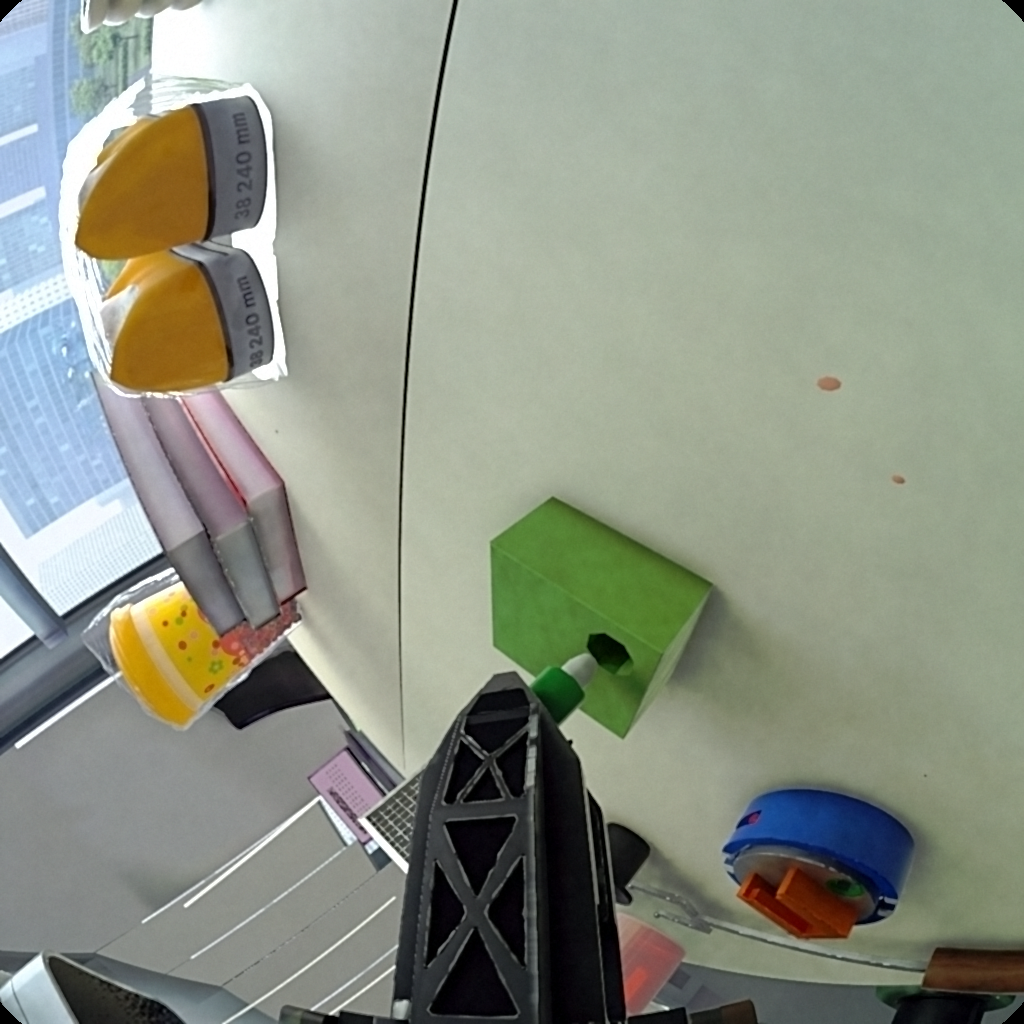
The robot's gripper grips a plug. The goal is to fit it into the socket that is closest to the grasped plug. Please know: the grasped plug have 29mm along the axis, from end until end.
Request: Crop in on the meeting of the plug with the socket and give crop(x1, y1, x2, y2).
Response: crop(520, 580, 660, 720)
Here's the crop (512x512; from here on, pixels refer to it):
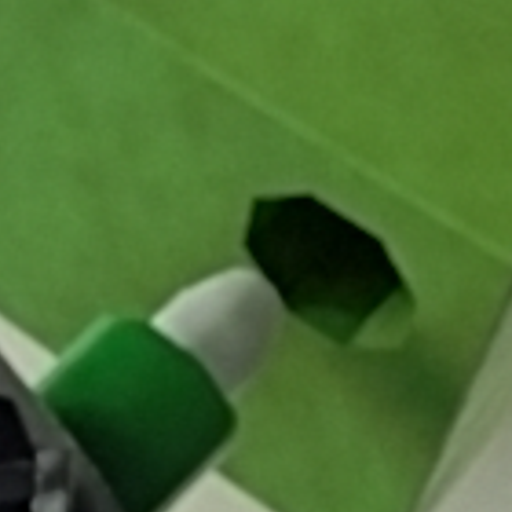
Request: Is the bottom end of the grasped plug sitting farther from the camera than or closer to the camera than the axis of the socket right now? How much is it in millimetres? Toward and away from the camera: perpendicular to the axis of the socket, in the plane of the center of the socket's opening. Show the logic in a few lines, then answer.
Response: Leading end at x=258, y=294, socket at x=327, y=274
Gap along the axis ≈ 3.0 mm
Pushed straight in, it lands at x=284, y=266
Its miss has a component of 23.2 px farther from the camera
Scale that way ≈ 8.11 px/mm
Offset = 23.2 / 8.11 = 2.9 mm
Final answer: Farther, 2.9 mm
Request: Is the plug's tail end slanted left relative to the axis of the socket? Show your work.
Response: Leading end at x=258, y=294
10 mm back along its center line: x=159, y=392
If it were straight, that would be at x=164, y=393
The difference has a component of 4.5 px left
At about 15.66 px/mm, that's 4.5 / 15.66 = 0.3 mm
Its tail end leans asin(0.3 / 10) = 2° that way, so its leading end points right
Final answer: Yes
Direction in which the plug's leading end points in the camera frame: [0.70, -0.47, 0.54]
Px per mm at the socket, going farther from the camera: 8.3
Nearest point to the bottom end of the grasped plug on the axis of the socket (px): x=302, y=303
